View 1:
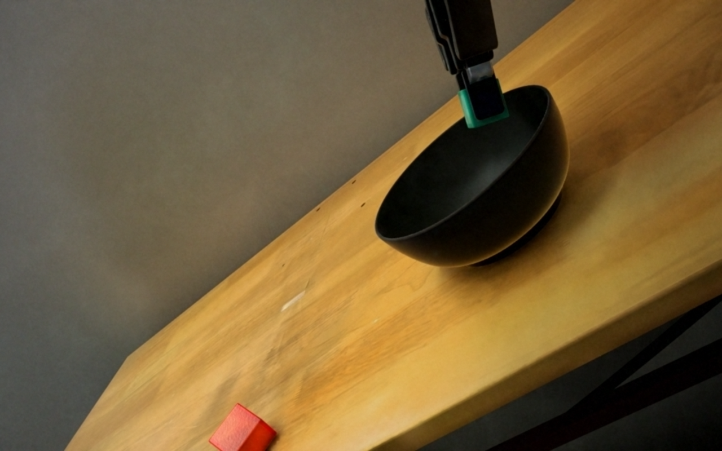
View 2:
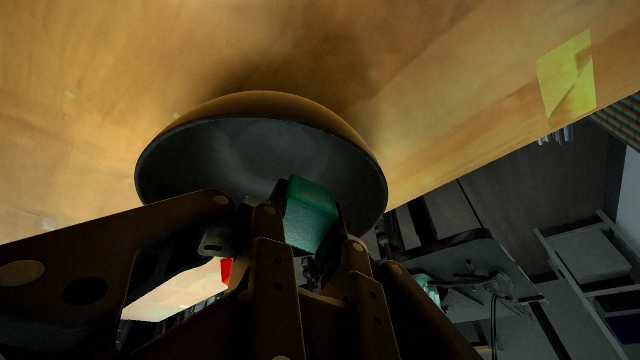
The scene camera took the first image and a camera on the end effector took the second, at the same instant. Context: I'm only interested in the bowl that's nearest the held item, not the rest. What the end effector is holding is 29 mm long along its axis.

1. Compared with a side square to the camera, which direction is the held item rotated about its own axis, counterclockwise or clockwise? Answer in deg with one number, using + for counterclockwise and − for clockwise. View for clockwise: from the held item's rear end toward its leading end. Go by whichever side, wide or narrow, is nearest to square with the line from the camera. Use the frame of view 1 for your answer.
10

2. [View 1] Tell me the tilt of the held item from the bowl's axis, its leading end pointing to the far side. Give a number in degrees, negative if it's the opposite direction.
-14

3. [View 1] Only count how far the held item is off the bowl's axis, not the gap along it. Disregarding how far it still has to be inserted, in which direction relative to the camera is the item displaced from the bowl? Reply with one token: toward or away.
toward

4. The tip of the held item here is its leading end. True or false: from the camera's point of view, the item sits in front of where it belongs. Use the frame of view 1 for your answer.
True

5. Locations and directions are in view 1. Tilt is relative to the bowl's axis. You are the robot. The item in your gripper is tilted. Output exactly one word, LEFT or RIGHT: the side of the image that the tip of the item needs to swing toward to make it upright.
RIGHT

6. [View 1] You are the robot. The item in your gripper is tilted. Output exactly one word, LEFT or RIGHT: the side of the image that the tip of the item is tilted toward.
LEFT

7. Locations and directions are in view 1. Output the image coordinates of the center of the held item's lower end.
(488, 122)

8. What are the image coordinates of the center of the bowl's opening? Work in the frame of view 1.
(455, 160)

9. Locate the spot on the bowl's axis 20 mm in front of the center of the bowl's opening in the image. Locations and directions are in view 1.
(439, 142)

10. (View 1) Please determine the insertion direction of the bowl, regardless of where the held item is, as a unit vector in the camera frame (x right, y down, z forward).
[0.67, 0.68, 0.29]

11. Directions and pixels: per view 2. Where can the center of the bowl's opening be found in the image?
(270, 213)

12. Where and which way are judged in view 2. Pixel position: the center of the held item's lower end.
(303, 199)

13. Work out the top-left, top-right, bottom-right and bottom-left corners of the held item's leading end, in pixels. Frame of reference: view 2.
(291, 172), (333, 191), (313, 224), (273, 208)

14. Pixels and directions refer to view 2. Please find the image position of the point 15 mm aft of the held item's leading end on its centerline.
(302, 212)

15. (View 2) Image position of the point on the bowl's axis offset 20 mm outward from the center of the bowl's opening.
(267, 238)

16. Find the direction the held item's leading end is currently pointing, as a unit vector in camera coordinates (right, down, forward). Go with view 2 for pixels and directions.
[-0.06, -0.40, 0.92]

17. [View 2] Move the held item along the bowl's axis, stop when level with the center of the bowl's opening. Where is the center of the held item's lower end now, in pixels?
(303, 189)

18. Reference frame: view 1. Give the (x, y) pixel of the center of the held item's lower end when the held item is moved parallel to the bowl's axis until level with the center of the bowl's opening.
(495, 130)

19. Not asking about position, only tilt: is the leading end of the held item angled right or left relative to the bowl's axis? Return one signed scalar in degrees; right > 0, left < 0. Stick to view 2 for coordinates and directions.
2

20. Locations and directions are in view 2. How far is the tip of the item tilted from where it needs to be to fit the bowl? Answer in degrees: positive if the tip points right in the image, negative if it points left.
+2°
